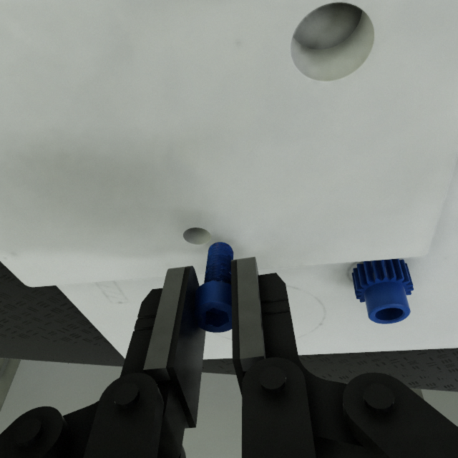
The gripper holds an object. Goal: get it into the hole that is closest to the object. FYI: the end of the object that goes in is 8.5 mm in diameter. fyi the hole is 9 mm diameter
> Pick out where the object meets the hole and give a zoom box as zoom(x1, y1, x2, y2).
zoom(130, 190, 280, 340)
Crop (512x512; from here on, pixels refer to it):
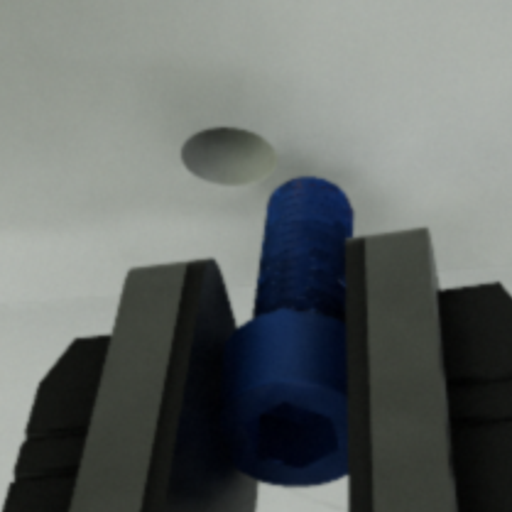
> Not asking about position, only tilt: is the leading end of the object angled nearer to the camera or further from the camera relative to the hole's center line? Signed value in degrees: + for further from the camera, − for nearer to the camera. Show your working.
If it were straight, the object would be seen about 54° from end-on
It's seen about 41° from end-on
Its rear end leans 54 - 41 = 13° nearer to the camera, so its leading end points further from the camera
Answer: 13
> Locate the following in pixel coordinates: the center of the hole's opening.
(228, 158)
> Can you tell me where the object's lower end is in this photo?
(310, 210)
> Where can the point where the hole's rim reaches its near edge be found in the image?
(229, 129)
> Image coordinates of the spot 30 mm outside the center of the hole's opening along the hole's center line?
(201, 442)
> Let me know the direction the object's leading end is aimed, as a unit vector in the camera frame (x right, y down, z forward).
[0.03, -0.61, 0.79]
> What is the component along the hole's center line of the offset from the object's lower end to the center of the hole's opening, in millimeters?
4.9 mm
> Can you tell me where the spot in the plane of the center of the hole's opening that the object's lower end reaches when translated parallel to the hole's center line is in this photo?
(312, 169)
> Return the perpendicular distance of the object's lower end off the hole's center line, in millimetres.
8.2 mm
